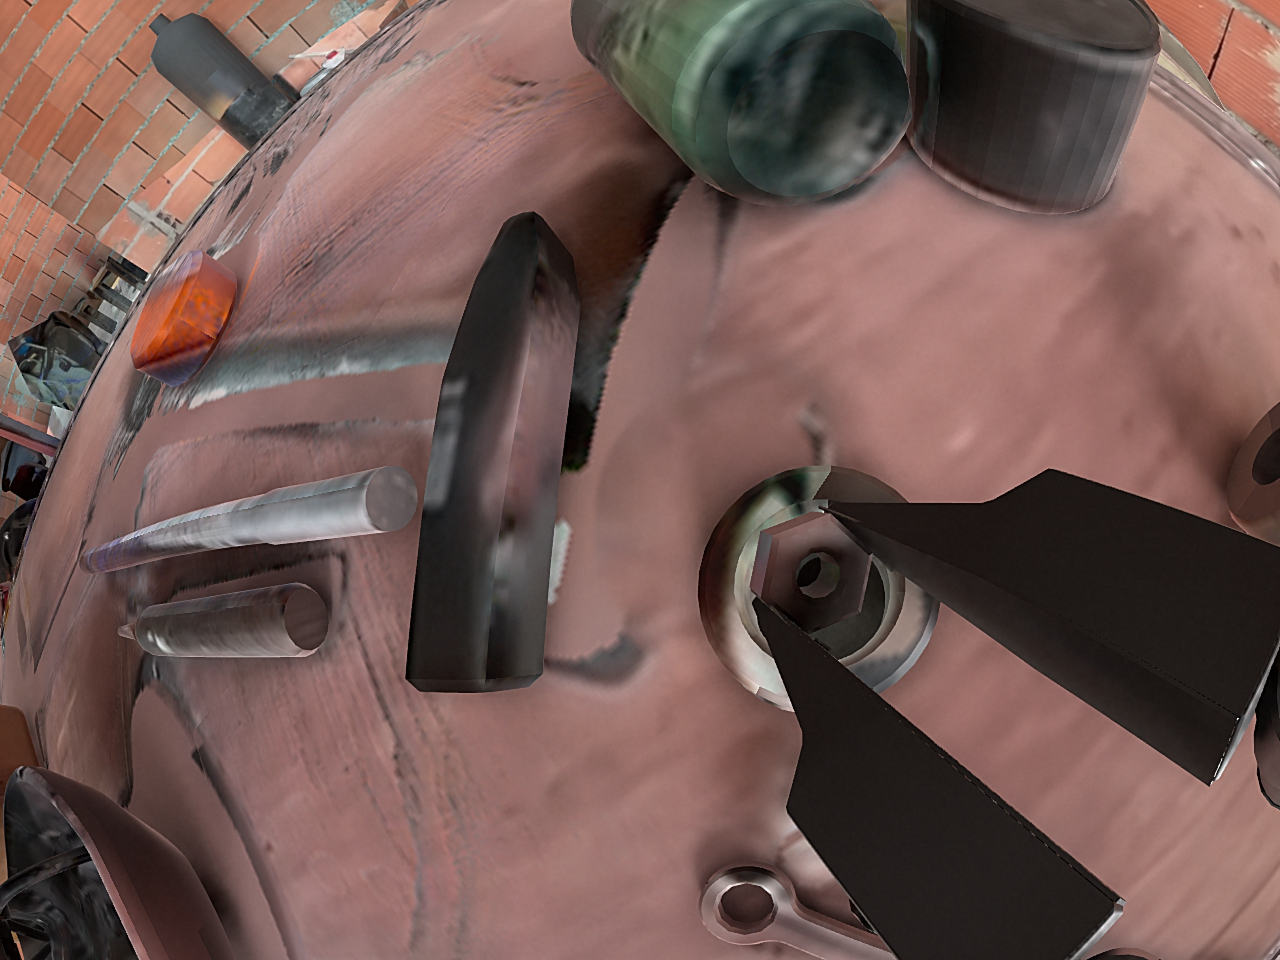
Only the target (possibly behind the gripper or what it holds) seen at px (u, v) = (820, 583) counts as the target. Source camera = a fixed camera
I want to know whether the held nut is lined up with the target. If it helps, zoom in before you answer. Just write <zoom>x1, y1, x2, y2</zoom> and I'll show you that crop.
<zoom>620, 410, 970, 760</zoom>
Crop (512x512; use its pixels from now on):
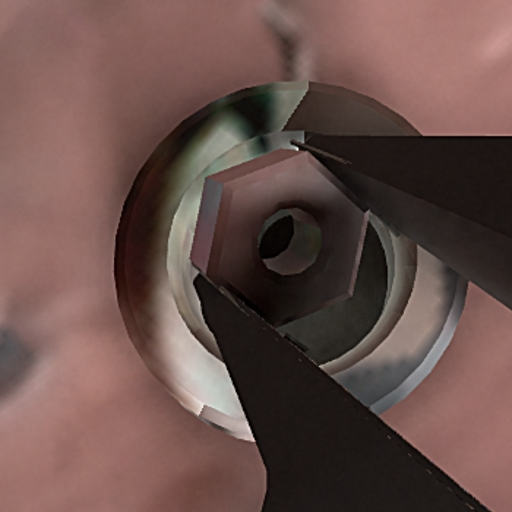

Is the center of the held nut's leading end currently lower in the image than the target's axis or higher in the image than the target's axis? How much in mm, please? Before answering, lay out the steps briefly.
Bottom at [263, 228], target at [292, 254]
Gap along the axis ≈ 3.6 mm
Pushed straight in, it lands at [264, 233]
Its miss has a component of 22.9 px up in the image
Scale that way ≈ 9.72 px/mm
Offset = 22.9 / 9.72 = 2.4 mm
So: Higher, 2.4 mm

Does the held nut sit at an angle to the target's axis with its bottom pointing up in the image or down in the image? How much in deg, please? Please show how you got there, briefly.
Bottom at [263, 228]
10 mm back along its center line: [292, 243]
If it were straight, that would be at [259, 212]
The difference has a component of 32.3 px down in the image
At about 11.48 px/mm, that's 32.3 / 11.48 = 2.8 mm
Its tail end leans asin(2.8 / 10) = 16° that way, so its bottom points up in the image
So: Up, 16°

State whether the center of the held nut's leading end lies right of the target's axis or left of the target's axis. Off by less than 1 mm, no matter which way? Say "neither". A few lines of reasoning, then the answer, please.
Bottom at [263, 228], target at [292, 254]
Gap along the axis ≈ 3.6 mm
Pushed straight in, it lands at [264, 233]
Its miss has a component of 27.0 px left
Scale that way ≈ 9.71 px/mm
Offset = 27.0 / 9.71 = 2.8 mm
So: Left

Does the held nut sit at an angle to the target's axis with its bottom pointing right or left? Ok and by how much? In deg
Left, 16°

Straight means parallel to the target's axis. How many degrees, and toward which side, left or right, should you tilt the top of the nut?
16 degrees, left
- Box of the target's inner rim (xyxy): [170, 133, 414, 378]
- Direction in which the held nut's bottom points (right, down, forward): [0.03, 0.03, 1.00]
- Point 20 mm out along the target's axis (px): [292, 225]
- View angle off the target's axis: 6°
